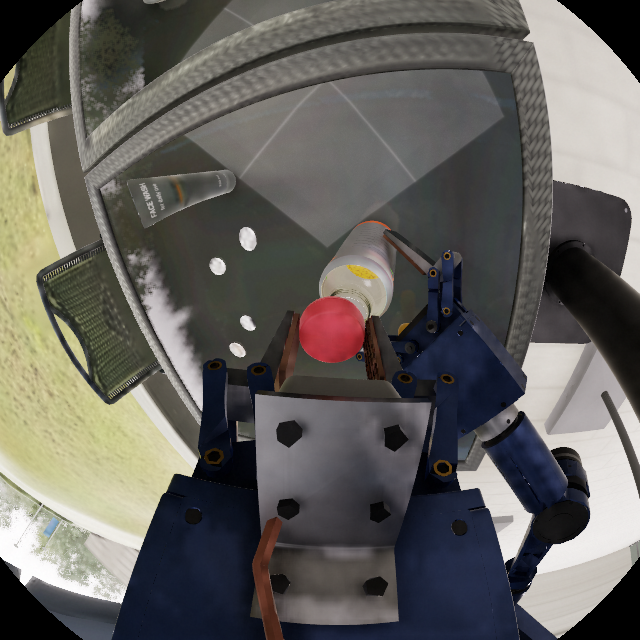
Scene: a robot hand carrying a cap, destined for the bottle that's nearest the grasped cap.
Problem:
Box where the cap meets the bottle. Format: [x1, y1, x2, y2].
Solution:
[290, 260, 390, 360]
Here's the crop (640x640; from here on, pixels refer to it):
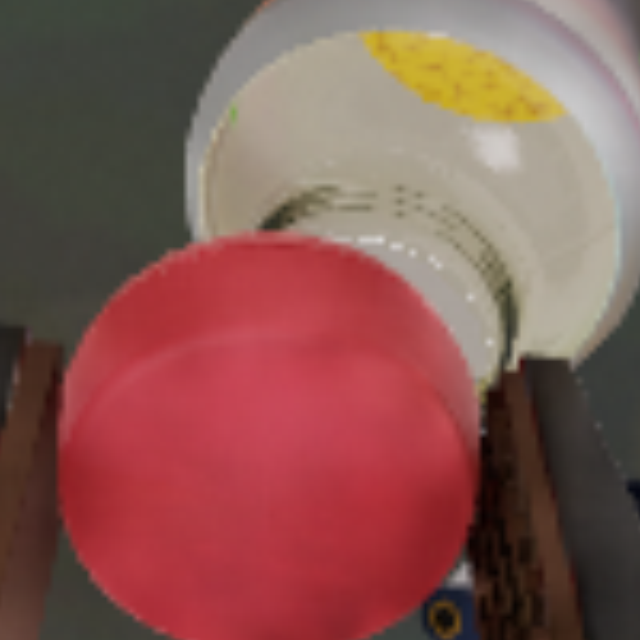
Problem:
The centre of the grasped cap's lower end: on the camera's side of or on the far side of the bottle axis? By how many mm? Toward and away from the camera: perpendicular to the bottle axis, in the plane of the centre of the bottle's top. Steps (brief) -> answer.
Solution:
Leading end at (270, 397), bottle at (358, 354)
Gap along the axis ≈ 18.1 mm
Pushed straight on, it lands at (311, 304)
Its miss has a component of 29.2 px towards the camera
Scale that way ≈ 7.94 px/mm
Offset = 29.2 / 7.94 = 3.7 mm
Final answer: camera's side, 3.7 mm
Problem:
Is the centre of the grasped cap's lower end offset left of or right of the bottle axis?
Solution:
left
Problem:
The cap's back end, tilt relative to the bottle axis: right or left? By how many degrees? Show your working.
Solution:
Leading end at (270, 397)
10 mm back along its center line: (268, 456)
If it were straight, that would be at (244, 455)
The difference has a component of 23.0 px right
At about 10.91 px/mm, that's 23.0 / 10.91 = 2.1 mm
Its back end leans asin(2.1 / 10) = 12° that way, so its leading end points left
Final answer: right, 12°
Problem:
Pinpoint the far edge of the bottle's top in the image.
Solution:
(313, 458)
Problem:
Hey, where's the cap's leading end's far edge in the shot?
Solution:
(214, 543)
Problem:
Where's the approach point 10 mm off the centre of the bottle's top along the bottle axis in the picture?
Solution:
(338, 406)
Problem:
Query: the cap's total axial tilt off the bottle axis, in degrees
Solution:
13°
